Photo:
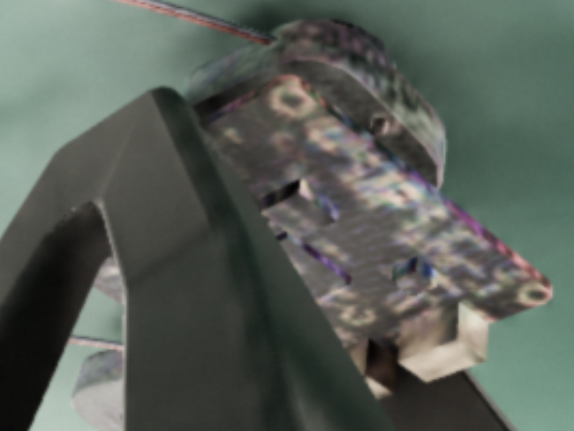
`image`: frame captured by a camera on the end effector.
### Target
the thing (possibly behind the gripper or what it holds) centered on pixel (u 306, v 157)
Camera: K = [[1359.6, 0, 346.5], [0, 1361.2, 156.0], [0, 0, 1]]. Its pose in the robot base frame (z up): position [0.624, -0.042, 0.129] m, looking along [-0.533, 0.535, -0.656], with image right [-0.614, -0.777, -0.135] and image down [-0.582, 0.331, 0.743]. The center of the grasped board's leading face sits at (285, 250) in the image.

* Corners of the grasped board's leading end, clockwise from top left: (16, 220), (291, 62), (558, 281), (282, 388)
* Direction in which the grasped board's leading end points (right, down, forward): [0.10, -0.76, 0.64]
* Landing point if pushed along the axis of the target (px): (305, 159)
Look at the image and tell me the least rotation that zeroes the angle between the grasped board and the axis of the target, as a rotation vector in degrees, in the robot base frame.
[0, 2, 0]
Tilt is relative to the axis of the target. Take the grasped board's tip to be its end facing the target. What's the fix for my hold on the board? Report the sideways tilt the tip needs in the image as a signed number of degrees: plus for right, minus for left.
2°
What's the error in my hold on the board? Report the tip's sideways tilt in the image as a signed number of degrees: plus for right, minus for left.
-2°
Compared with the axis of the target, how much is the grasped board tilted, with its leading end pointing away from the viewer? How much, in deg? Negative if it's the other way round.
-1
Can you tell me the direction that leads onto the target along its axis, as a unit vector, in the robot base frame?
[0.00, 0.00, -1.00]
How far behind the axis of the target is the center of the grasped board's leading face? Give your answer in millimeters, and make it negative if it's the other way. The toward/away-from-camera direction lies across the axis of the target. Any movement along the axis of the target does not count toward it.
0.4
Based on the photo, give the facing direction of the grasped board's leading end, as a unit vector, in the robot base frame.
[0.04, 0.01, -1.00]
